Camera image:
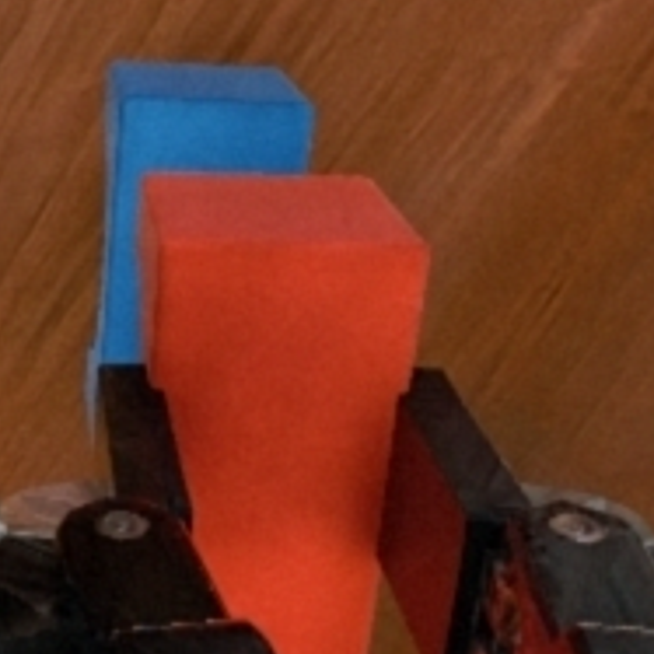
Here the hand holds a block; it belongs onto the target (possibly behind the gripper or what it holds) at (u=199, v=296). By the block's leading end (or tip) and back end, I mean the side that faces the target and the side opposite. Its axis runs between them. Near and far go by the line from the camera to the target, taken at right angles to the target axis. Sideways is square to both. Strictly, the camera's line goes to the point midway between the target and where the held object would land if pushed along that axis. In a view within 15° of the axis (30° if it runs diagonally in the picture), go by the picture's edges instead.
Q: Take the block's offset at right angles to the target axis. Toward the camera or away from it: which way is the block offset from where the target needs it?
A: Away

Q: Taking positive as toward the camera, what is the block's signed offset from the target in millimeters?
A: -3 mm

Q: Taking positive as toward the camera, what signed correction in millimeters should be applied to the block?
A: +3 mm
